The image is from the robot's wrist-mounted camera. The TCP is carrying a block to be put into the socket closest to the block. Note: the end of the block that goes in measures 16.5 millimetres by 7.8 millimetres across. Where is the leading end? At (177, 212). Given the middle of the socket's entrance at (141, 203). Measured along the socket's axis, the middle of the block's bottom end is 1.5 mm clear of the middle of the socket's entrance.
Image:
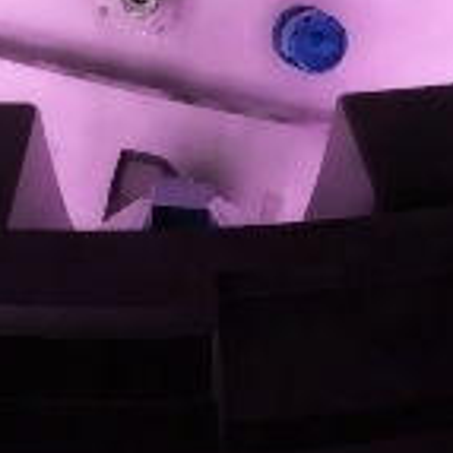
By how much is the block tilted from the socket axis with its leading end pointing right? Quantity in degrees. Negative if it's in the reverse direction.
4
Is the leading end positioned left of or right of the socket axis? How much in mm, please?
Right, 7.2 mm
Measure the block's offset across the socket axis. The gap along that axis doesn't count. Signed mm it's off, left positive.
-7.2 mm
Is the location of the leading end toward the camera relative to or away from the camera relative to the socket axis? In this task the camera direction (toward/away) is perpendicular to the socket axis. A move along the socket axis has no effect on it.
Away
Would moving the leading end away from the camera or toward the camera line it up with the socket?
Toward
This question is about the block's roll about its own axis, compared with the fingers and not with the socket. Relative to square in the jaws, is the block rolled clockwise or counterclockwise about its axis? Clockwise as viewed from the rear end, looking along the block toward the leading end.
Clockwise
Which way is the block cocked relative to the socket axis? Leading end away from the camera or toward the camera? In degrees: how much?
Away, 1°
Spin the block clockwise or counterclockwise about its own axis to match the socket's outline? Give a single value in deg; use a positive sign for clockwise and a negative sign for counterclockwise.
9
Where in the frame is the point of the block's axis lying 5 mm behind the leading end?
(177, 220)
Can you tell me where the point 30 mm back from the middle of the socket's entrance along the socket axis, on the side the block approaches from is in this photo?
(149, 255)
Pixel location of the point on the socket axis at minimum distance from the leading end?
(141, 205)
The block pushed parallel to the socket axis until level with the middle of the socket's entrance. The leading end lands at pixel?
(176, 210)
